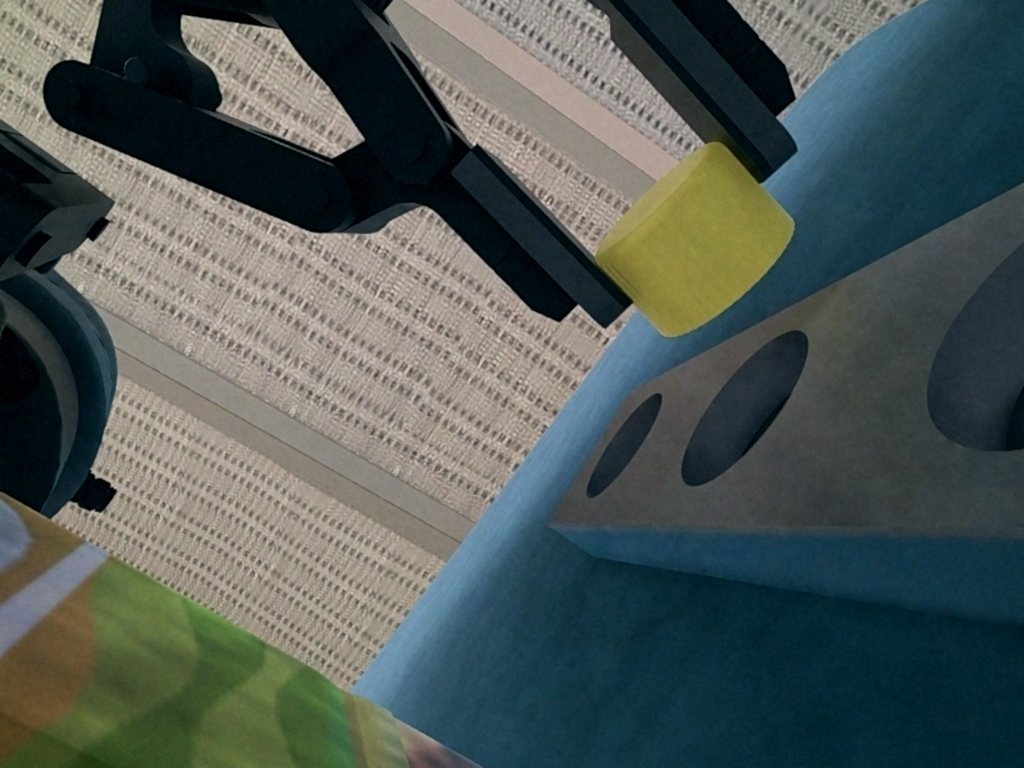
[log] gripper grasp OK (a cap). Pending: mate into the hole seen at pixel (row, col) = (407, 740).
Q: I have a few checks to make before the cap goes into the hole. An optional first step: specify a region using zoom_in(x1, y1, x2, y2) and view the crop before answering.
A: zoom_in(390, 50, 980, 640)
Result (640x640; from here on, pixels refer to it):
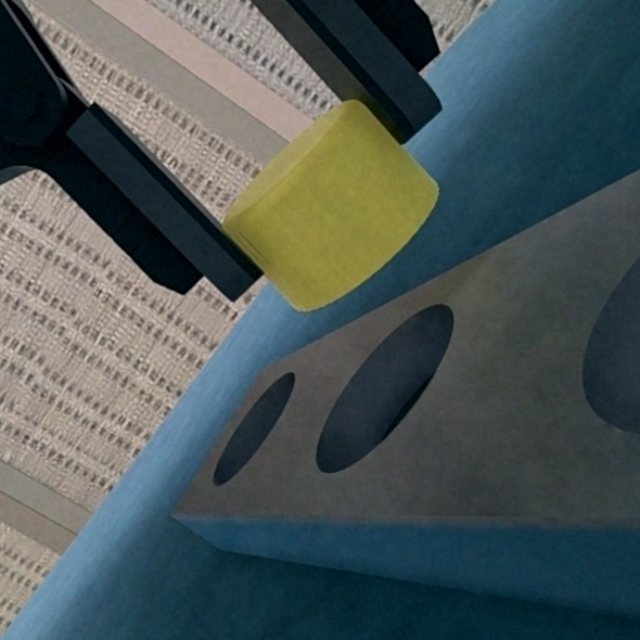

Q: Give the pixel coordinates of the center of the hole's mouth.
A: (380,387)

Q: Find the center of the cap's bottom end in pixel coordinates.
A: (363,248)

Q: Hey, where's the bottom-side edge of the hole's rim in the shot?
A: (317,466)

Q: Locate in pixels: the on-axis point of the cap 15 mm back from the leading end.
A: (303,183)

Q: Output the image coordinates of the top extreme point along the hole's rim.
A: (446,304)

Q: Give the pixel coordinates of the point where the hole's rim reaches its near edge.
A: (405,416)

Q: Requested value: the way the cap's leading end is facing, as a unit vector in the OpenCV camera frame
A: [0.71, 0.68, 0.17]

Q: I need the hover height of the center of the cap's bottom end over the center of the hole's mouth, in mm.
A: 12.1 mm

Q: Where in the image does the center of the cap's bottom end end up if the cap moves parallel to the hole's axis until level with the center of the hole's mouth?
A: (421,289)

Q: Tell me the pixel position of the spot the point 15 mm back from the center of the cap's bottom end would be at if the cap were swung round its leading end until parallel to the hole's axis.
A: (290,196)

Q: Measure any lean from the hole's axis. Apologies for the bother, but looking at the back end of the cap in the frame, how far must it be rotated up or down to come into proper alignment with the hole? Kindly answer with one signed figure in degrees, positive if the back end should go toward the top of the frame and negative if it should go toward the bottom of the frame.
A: -10.4°

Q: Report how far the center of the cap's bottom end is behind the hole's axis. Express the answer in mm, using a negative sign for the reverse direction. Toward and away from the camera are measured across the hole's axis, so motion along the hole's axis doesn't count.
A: 15.7

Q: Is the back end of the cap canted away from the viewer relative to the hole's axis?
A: no

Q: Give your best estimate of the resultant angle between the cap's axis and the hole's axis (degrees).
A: 11.9°

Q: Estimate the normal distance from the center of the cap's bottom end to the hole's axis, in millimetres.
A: 22.7 mm
